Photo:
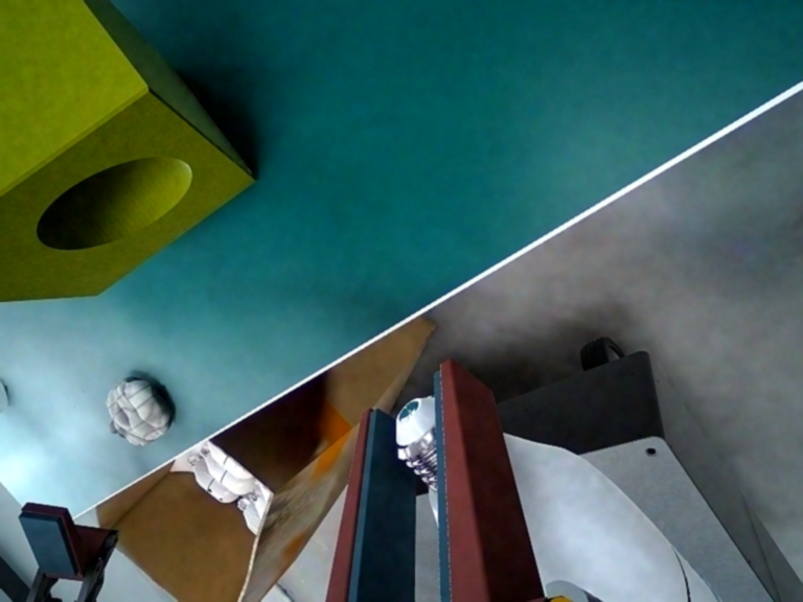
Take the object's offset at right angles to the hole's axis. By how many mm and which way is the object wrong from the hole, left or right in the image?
28.8 mm right
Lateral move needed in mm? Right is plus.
-28.8 mm
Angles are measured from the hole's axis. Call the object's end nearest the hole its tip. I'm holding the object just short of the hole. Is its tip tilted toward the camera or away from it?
Toward the camera.
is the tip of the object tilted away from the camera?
no
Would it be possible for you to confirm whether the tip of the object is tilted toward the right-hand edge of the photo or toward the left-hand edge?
It is tilted toward the left-hand edge.
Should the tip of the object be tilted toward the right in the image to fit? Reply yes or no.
yes
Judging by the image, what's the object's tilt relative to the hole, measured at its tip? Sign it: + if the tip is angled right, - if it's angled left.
-8°
